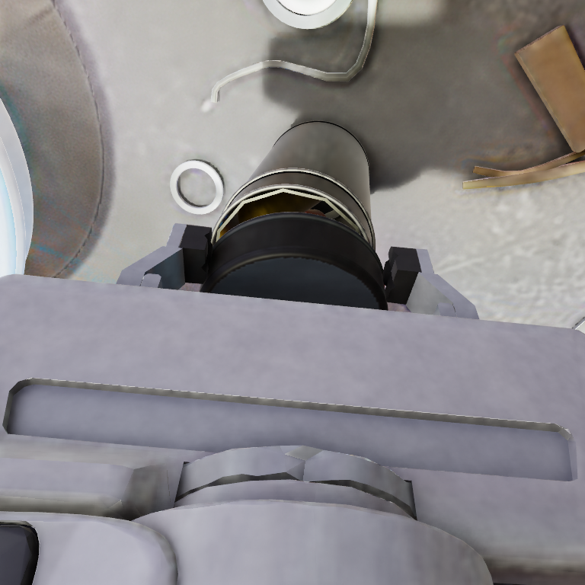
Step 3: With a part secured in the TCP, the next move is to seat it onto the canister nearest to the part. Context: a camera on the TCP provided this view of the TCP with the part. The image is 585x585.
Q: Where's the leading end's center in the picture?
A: [292, 287]
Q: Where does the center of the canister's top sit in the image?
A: [289, 266]
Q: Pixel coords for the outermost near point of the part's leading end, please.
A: [319, 214]
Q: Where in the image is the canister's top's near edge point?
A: [312, 187]
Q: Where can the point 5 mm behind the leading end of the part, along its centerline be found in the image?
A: [292, 295]
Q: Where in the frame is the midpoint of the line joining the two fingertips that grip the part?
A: [300, 247]
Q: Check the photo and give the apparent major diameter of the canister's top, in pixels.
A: 168
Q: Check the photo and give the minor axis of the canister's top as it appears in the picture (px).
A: 149
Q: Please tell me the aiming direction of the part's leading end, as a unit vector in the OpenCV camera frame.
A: [0.02, -0.69, 0.73]
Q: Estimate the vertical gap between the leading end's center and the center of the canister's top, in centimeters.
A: 1.28
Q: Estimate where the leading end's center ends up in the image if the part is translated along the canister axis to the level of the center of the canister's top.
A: [296, 275]
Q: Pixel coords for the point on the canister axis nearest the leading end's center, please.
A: [285, 279]
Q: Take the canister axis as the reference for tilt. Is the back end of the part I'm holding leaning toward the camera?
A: No.
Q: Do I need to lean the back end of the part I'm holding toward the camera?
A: Yes.
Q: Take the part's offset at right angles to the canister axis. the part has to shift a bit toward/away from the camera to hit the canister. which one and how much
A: toward, 3.2 mm
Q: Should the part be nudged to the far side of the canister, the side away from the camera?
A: No
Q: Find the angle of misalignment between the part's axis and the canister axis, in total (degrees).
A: 16
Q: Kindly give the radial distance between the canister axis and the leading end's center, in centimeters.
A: 0.55
